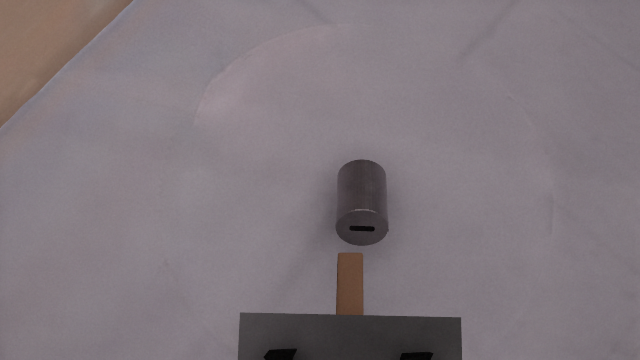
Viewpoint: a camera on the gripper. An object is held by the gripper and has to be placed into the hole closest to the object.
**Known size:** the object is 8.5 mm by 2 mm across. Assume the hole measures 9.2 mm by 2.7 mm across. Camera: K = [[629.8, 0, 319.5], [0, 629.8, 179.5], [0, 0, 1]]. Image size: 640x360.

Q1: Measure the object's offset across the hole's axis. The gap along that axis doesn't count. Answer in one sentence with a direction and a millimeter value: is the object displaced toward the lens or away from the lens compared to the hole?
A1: It is displaced 5.6 mm toward the lens.

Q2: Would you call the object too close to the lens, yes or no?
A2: Yes

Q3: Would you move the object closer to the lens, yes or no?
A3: No

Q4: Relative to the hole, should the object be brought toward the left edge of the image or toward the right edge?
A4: It should be brought toward the right edge.

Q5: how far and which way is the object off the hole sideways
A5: 4.0 mm left
